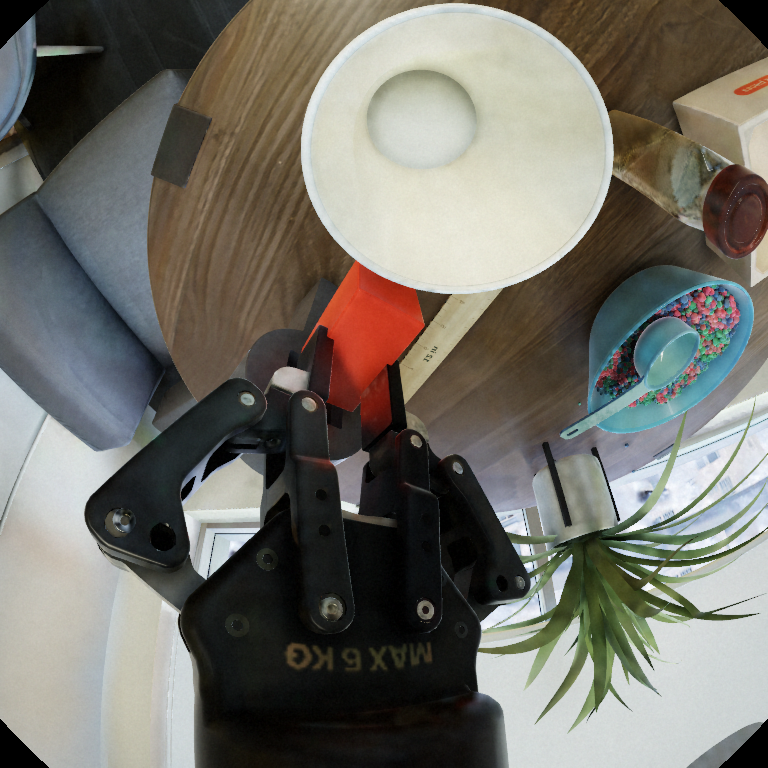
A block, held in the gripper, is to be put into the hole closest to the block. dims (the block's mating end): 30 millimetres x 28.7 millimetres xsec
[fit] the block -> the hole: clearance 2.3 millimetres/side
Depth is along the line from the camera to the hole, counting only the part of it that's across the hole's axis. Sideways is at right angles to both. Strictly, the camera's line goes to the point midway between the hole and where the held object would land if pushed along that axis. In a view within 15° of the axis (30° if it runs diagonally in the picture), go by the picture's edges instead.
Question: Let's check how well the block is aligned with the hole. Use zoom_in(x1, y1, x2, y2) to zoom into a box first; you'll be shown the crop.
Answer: zoom_in(230, 290, 460, 520)
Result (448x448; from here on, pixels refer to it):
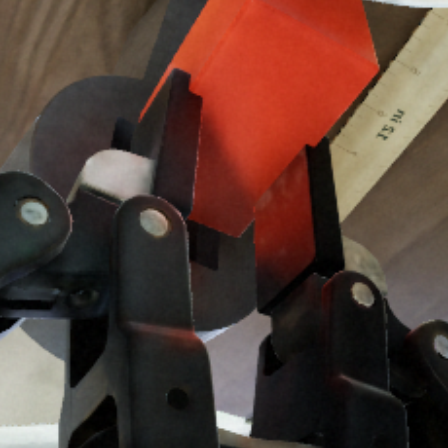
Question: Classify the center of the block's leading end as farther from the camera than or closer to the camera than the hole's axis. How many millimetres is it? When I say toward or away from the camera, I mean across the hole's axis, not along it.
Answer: 0 mm
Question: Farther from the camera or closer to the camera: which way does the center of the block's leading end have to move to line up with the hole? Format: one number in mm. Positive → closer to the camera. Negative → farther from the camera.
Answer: 0
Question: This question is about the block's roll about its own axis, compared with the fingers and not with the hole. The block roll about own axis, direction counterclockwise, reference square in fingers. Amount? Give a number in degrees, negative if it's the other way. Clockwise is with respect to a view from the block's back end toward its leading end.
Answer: -1.0
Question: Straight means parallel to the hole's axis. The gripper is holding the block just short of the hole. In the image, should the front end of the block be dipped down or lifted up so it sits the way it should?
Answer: up
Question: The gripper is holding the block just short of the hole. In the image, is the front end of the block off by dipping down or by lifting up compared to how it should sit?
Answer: down
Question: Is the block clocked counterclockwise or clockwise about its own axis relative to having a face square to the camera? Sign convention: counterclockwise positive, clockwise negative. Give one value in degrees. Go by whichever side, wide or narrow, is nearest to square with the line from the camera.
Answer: 21.3
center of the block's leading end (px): (186, 175)
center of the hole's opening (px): (165, 192)
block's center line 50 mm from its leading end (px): (302, 25)
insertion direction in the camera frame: [-0.66, 0.50, 0.55]
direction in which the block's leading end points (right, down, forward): [-0.56, 0.61, 0.56]
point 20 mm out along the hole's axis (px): (212, 150)
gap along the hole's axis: 9 mm
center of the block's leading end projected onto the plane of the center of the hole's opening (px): (167, 192)
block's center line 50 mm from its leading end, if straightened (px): (327, 51)
